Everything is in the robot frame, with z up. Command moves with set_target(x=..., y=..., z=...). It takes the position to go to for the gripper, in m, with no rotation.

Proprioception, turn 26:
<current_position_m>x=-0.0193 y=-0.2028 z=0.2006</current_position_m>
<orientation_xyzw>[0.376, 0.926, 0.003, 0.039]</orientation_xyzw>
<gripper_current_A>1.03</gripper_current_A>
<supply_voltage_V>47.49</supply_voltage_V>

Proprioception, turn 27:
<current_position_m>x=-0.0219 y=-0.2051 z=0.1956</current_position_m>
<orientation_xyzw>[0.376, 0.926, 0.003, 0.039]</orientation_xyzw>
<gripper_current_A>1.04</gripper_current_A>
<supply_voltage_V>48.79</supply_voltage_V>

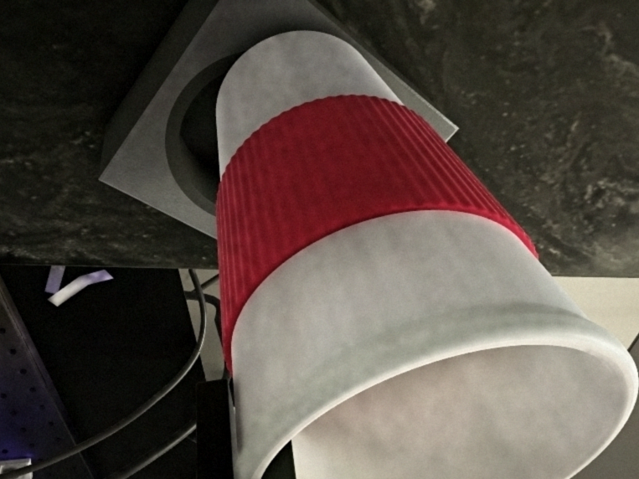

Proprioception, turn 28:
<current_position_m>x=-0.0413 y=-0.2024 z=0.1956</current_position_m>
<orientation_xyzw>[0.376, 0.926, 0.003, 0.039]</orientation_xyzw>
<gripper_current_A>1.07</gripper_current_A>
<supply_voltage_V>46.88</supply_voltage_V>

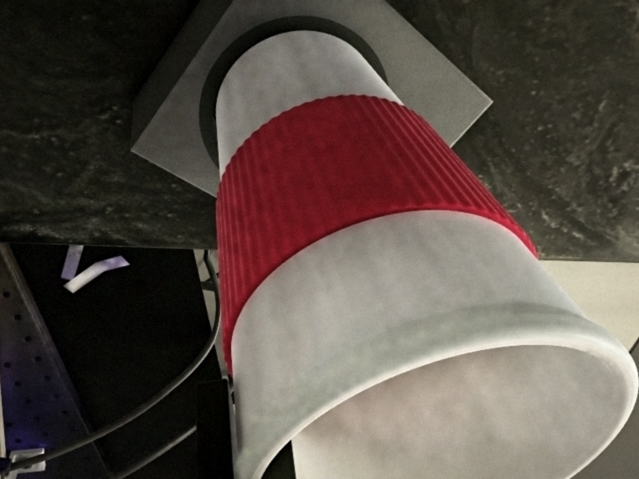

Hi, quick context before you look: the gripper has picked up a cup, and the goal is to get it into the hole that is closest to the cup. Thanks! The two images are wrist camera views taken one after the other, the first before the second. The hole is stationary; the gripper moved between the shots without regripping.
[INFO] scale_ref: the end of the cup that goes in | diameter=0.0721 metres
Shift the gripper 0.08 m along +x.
set_target(x=0.0387, y=-0.2024, z=0.1956)

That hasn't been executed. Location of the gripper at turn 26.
x=-0.0193 y=-0.2028 z=0.2006

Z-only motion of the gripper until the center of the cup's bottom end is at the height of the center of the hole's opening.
set_target(x=-0.0413, y=-0.2024, z=0.1888)
